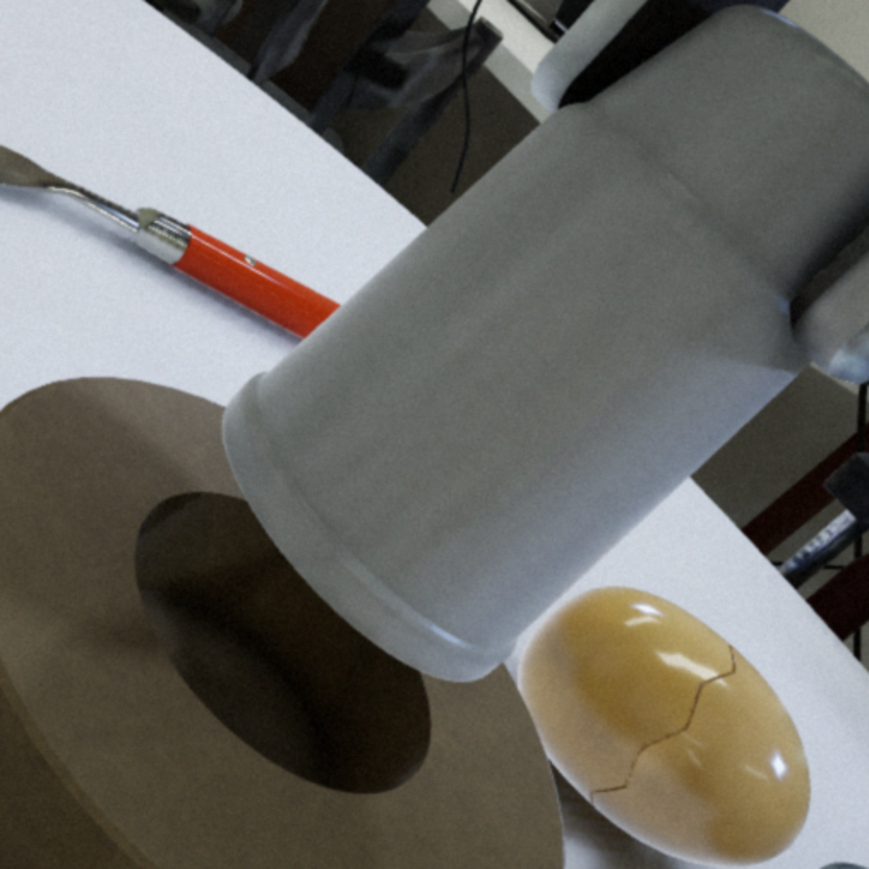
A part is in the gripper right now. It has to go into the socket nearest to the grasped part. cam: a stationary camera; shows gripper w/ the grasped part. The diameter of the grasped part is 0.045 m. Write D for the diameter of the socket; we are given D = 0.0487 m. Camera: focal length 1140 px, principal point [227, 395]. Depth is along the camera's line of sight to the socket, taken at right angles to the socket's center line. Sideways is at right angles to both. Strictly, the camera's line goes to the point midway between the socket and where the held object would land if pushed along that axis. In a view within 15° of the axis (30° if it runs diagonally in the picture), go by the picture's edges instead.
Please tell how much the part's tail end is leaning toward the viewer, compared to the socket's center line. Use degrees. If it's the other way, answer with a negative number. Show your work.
If it were straight, the part would be seen about 63° from end-on
It's seen about 70° from end-on
Its tail end leans 70 - 63 = 7° away from the viewer, so its leading end points toward the viewer
So: -7
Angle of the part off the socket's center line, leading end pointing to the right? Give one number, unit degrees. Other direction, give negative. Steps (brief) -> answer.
Leading end at [355, 533]
50 mm back along its center line: [674, 238]
If it were straight, that would be at [652, 222]
The difference has a component of 27.5 px to the right
At about 9.6 px/mm, that's 27.5 / 9.6 = 2.9 mm
Its tail end leans asin(2.9 / 50) = 3° that way, so its leading end points to the left
So: -3
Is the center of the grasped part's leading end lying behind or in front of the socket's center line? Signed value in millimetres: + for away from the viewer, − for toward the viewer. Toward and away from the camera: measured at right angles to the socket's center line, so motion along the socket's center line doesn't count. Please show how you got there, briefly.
Leading end at [355, 533], socket at [288, 629]
Gap along the axis ≈ 19.8 mm
Pushed straight in, it lands at [261, 631]
Its miss has a component of 21.2 px toward the viewer
Scale that way ≈ 4.13 px/mm
Offset = 21.2 / 4.13 = 5.1 mm
So: -5.1
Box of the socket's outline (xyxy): [134, 492, 430, 792]
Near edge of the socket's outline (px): [210, 712]
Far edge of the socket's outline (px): [347, 566]
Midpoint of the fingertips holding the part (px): [683, 234]
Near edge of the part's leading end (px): [303, 586]
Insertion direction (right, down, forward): [-0.57, 0.70, 0.43]
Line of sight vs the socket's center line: 58°
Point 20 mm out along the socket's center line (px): [382, 532]
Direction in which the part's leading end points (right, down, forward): [-0.65, 0.68, 0.34]
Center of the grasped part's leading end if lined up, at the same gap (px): [381, 533]
